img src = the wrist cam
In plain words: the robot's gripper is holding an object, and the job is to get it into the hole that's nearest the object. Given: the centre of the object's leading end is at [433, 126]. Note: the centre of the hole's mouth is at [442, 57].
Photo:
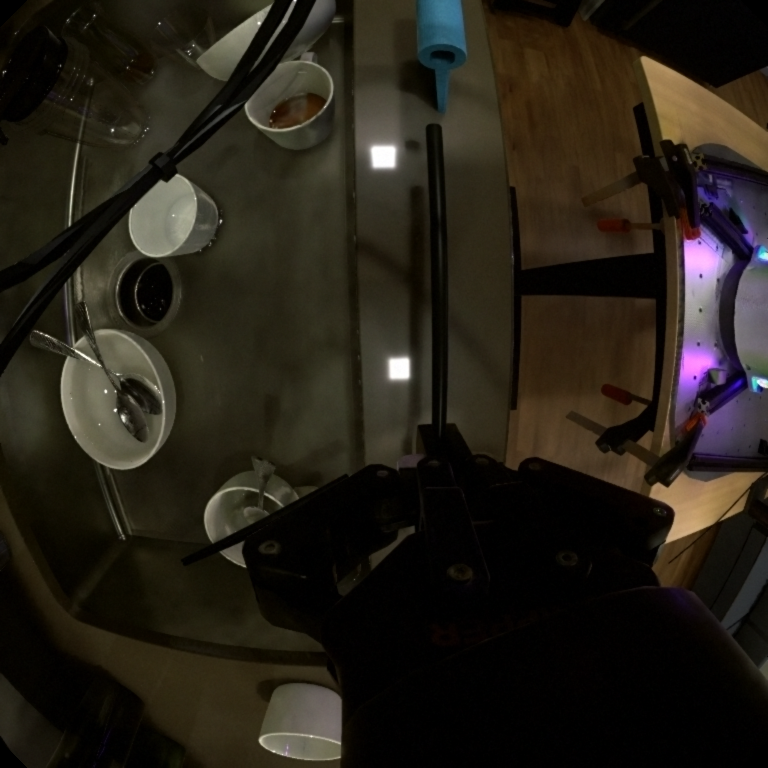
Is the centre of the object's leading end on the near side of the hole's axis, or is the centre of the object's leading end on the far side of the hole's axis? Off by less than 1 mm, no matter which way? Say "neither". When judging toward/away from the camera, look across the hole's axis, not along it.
Far side

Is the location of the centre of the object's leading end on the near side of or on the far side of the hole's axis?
Far side

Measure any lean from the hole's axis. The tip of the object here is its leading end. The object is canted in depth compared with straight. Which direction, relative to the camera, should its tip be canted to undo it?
Toward the camera

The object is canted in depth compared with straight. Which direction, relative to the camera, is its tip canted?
Away from the camera

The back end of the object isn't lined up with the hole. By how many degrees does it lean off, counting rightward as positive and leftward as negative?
+2°

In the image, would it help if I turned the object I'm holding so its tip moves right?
Yes
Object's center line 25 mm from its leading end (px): [436, 169]
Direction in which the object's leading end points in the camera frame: [-0.01, -0.99, -0.12]
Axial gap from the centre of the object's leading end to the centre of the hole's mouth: 33.3 mm
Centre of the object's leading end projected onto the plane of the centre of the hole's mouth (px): [431, 74]
